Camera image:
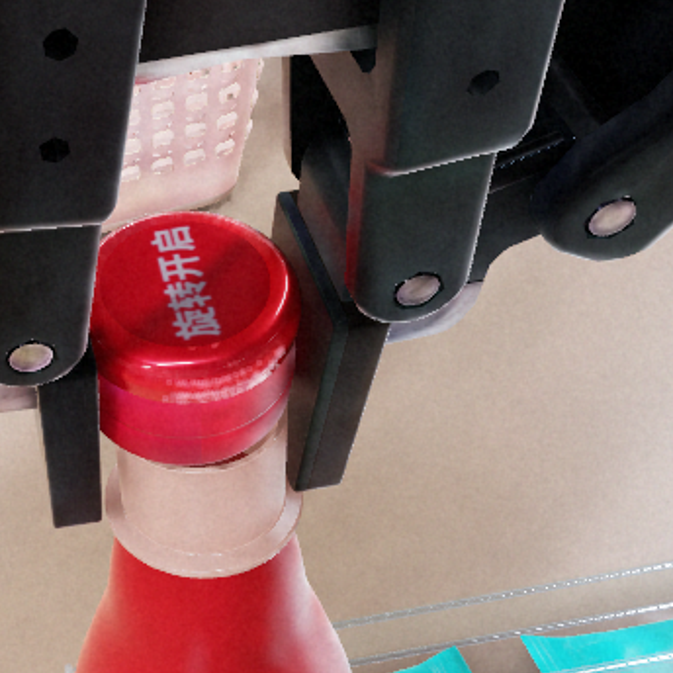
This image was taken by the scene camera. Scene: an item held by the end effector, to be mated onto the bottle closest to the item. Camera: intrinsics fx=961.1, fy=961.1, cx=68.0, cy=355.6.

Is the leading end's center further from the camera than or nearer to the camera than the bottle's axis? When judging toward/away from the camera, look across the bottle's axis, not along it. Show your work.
Leading end at (183, 378), bottle at (198, 406)
Gap along the axis ≈ 3.7 mm
Pushed straight on, it lands at (184, 398)
Its miss has a component of 9.0 px further from the camera
Scale that way ≈ 5.1 px/mm
Offset = 9.0 / 5.1 = 1.8 mm
So: further

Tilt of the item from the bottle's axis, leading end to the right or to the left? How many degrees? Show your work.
Leading end at (183, 378)
10 mm back along its center line: (183, 330)
If it were straight, that would be at (180, 320)
The difference has a component of 3.0 px to the right
At about 7.95 px/mm, that's 3.0 / 7.95 = 0.4 mm
Its rear end leans asin(0.4 / 10) = 2° that way, so its leading end points to the left
So: left, 2°

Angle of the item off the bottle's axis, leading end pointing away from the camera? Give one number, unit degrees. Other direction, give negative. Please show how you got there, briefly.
If it were straight, the item would be seen about 48° from end-on
It's seen about 37° from end-on
Its rear end leans 48 - 37 = 11° nearer to the camera, so its leading end points further from the camera
So: 11

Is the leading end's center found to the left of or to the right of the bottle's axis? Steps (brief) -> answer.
Leading end at (183, 378), bottle at (198, 406)
Gap along the axis ≈ 3.7 mm
Pushed straight on, it lands at (184, 398)
Its miss has a component of 13.8 px to the left
Scale that way ≈ 7.43 px/mm
Offset = 13.8 / 7.43 = 1.9 mm
So: left
